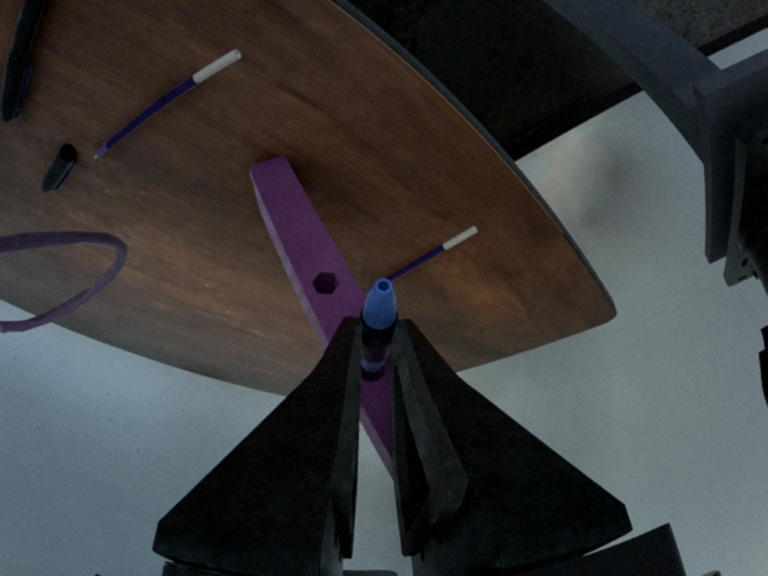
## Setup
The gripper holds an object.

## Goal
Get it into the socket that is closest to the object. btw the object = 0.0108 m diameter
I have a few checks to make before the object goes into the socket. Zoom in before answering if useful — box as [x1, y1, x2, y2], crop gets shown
[320, 300, 420, 400]
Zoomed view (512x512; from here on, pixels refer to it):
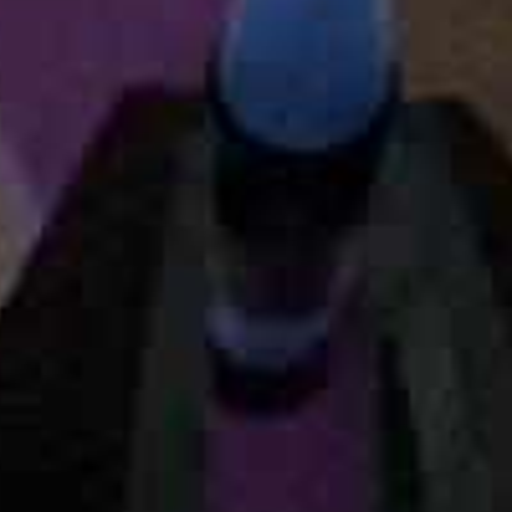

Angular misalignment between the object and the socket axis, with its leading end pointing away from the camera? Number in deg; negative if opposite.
-1

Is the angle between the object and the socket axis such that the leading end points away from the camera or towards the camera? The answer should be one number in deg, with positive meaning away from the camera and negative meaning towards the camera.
-1

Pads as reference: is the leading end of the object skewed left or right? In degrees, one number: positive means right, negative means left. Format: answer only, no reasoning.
0

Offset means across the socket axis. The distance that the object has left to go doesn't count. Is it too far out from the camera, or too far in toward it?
Too far out from the camera, 2 mm.
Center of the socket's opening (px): x=260, y=339
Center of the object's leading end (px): x=266, y=312
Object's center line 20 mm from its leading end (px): x=282, y=208
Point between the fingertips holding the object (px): x=289, y=163
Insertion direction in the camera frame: [-0.07, 0.50, 0.86]
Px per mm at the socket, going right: 13.9
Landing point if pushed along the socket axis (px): x=266, y=314
